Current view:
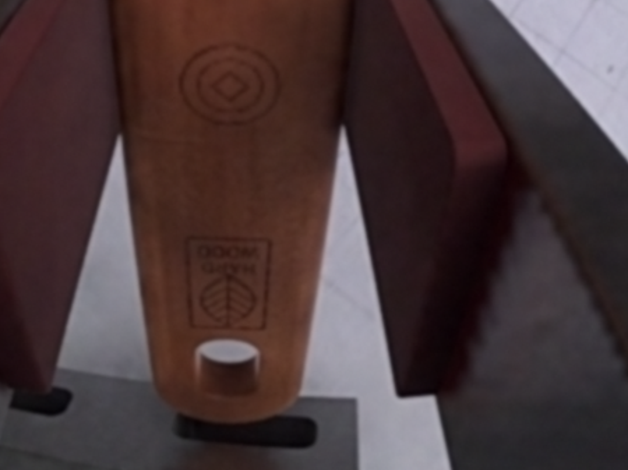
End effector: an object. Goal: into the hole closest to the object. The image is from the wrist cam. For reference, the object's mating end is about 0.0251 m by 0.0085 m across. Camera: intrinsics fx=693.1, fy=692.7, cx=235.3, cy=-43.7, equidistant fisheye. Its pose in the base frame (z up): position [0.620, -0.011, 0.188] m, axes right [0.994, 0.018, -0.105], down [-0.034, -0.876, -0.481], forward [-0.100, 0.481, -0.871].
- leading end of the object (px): [227, 408]
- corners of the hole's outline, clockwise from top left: [179, 405], [318, 416], [316, 450], [168, 437]
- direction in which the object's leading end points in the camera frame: [-0.01, 0.90, 0.43]
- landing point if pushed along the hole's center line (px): [227, 420]
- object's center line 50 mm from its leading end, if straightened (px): [229, 162]
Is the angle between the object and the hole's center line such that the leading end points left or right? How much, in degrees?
left, 0.4 degrees
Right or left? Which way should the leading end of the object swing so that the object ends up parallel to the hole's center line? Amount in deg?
right, 0.4 degrees
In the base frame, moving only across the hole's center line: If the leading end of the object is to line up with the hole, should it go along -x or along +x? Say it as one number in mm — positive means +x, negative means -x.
+3
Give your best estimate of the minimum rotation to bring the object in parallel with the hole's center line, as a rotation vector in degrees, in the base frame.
[-22, 0, 3]
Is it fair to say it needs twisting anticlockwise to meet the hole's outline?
No
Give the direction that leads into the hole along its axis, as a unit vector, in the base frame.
[-0.05, -0.85, -0.53]
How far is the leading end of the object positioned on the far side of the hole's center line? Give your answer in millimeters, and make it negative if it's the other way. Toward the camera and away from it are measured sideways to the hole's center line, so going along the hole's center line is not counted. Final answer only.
+2
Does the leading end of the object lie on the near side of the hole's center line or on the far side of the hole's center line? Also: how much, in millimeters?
far side, 2 mm
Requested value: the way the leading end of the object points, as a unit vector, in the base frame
[-0.09, -0.59, -0.81]
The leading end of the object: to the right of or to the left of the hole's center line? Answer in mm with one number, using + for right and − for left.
-3
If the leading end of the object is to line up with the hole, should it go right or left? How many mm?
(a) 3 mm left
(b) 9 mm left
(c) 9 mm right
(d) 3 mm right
d
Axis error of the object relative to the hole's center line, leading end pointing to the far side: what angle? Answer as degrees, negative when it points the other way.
+22.3
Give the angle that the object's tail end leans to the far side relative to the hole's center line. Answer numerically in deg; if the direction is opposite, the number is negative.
-22.3
